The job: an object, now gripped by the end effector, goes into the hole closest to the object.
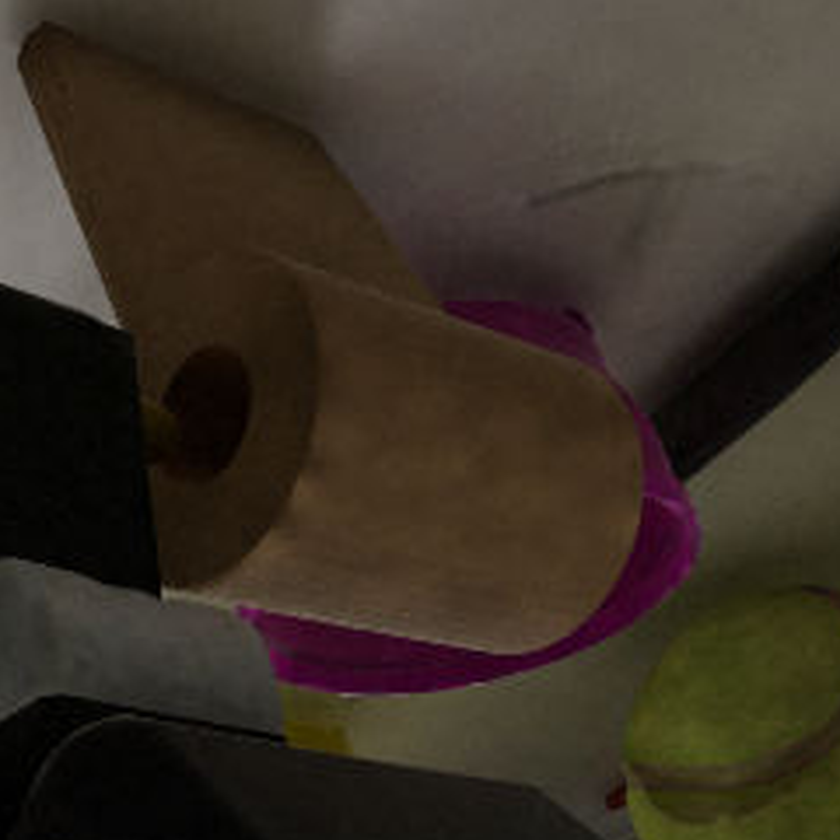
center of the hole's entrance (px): (202, 416)
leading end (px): (164, 439)
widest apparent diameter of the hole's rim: 149 px
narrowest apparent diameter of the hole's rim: 88 px
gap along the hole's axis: 0.1 cm
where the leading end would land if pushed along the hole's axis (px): (174, 441)
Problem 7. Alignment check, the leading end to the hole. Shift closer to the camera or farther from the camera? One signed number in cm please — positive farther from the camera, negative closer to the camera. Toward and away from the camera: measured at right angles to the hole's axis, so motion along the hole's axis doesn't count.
-0.3
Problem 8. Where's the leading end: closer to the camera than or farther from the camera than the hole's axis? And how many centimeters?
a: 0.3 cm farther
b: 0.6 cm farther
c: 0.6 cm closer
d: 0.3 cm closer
a
